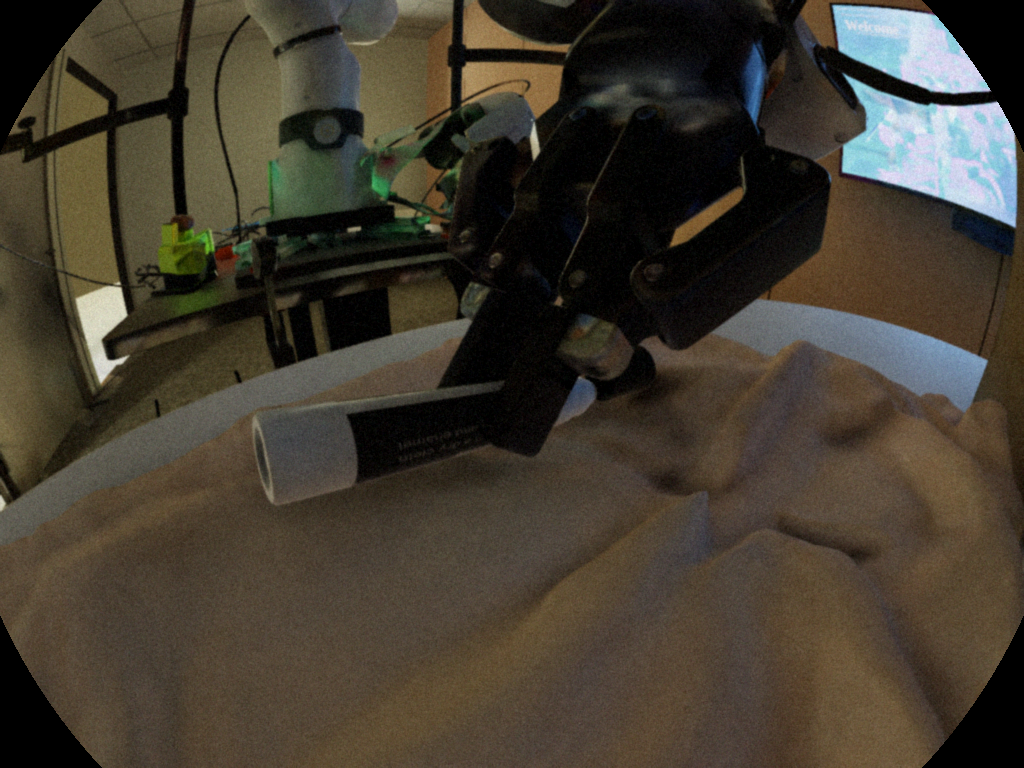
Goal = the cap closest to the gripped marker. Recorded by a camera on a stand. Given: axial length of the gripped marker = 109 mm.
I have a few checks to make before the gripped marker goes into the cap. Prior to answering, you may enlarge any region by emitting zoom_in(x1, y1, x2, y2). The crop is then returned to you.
zoom_in(540, 320, 640, 420)
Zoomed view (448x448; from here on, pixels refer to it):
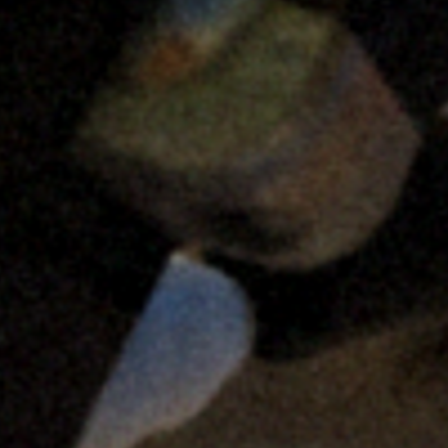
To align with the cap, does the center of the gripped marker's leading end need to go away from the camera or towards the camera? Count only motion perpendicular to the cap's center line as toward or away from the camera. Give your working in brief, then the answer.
Leading end at [214, 321], cap at [264, 275]
Gap along the axis ≈ 5.5 mm
Pushed straight in, it lands at [261, 304]
Its miss has a component of 12.9 px away from the camera
Scale that way ≈ 7.91 px/mm
Offset = 12.9 / 7.91 = 1.6 mm
=> Towards
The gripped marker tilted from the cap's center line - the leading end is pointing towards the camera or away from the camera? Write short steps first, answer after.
If it were straight, the gripped marker would be seen about 50° from end-on
It's seen about 33° from end-on
Its rear end leans 50 - 33 = 17° towards the camera, so its leading end points away from the camera
=> Away
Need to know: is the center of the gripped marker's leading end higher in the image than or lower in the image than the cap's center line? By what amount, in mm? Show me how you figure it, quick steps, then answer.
Leading end at [214, 321], cap at [264, 275]
Gap along the axis ≈ 5.5 mm
Pushed straight in, it lands at [261, 304]
Its miss has a component of 26.5 px down in the image
Scale that way ≈ 12.0 px/mm
Offset = 26.5 / 12.0 = 2.2 mm
=> Lower, 2.2 mm
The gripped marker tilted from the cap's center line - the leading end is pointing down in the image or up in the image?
Down
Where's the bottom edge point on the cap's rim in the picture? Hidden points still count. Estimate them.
[294, 358]
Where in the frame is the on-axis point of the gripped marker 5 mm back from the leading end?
[180, 329]
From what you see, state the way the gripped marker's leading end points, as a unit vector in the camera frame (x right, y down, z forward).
[0.68, -0.10, 0.72]
